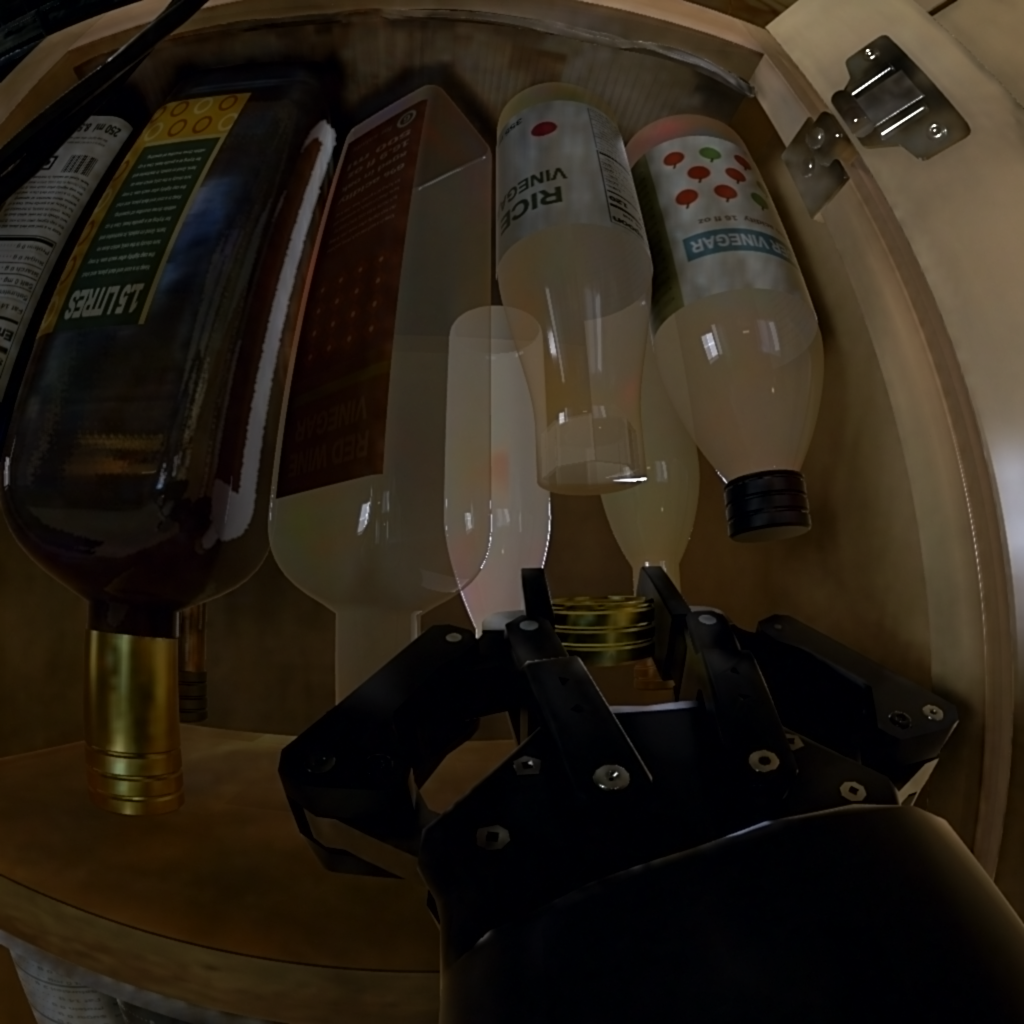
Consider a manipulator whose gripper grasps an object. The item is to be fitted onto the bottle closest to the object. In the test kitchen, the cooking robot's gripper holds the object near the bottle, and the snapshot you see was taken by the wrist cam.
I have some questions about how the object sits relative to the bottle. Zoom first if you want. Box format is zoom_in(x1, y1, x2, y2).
zoom_in(400, 360, 750, 710)
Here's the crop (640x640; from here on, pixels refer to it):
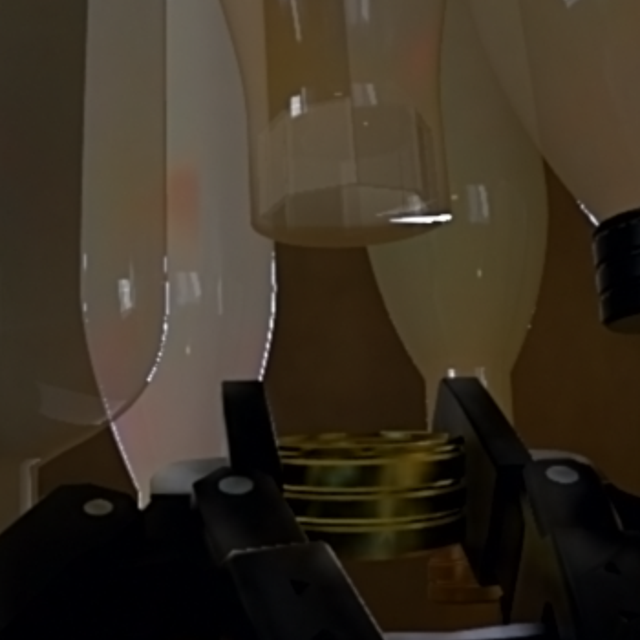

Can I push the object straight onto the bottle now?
Not yet. Swing the object's rear end 7.9° towards the camera, pivoting on its leading end. Shift the object 14.8 mm towards the camera. Then slide it straight on.

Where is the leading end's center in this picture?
(363, 438)

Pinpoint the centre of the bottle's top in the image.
(351, 219)

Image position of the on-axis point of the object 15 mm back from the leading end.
(364, 526)

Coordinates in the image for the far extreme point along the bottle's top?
(352, 247)

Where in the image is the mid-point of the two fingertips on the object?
(349, 428)

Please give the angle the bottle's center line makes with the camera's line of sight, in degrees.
72.7°

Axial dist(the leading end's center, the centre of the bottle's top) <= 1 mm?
No

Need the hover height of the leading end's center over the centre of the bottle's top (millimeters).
33.6 mm

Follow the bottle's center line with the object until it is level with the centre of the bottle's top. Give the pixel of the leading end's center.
(353, 244)
